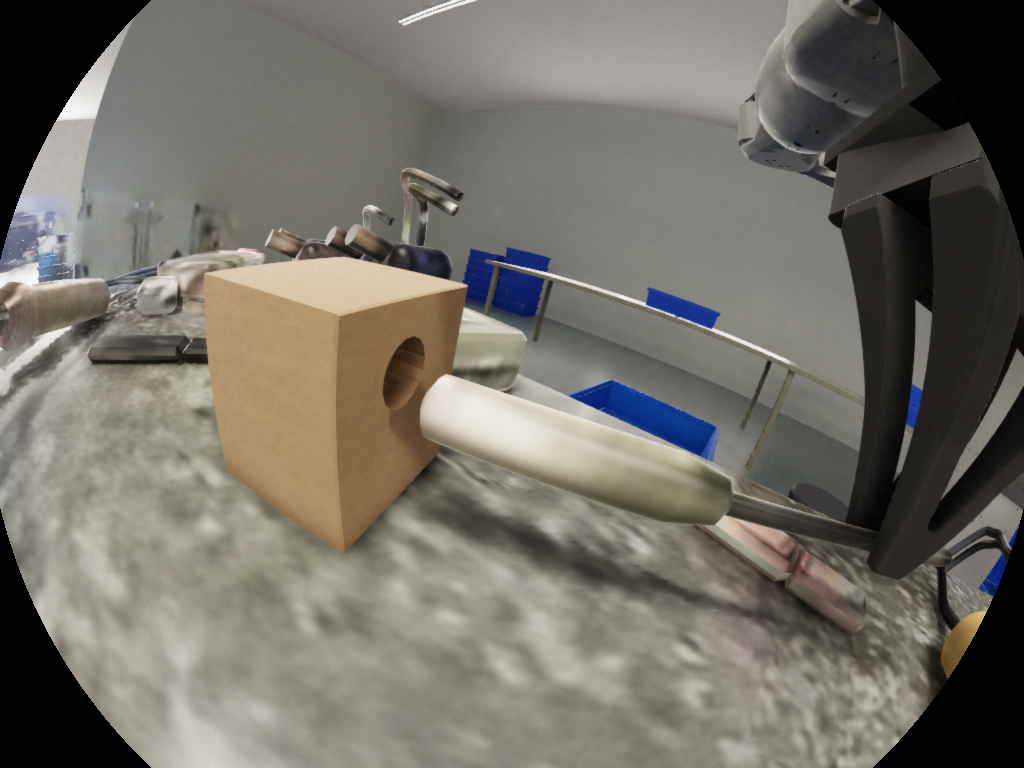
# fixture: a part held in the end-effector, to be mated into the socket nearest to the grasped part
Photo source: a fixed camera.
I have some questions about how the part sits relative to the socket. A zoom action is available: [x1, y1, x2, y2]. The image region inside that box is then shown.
[280, 250, 640, 610]
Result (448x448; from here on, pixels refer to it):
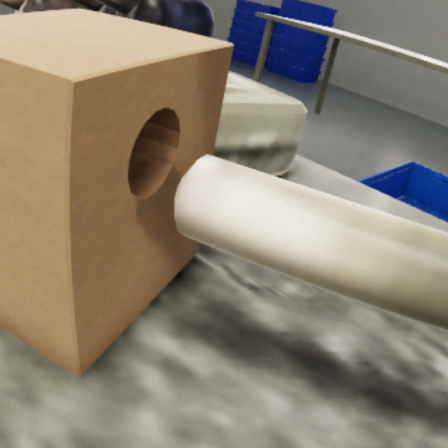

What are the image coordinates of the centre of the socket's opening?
[155, 154]

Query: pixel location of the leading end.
[187, 191]

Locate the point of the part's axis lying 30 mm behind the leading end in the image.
[361, 253]

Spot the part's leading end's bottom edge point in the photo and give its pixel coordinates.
[175, 226]

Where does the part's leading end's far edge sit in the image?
[201, 195]

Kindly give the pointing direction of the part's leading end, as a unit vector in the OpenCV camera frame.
[-0.92, -0.30, 0.24]

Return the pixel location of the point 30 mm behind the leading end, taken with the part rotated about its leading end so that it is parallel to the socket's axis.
[361, 254]

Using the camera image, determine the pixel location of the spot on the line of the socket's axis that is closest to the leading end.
[197, 169]

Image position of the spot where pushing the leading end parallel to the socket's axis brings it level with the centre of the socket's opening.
[145, 175]

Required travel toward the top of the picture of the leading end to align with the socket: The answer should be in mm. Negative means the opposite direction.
4

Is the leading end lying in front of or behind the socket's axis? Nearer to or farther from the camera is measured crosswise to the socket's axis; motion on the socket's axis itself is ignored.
in front

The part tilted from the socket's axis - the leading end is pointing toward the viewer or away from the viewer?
away

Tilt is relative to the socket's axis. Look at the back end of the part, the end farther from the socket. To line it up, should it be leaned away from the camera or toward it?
Away
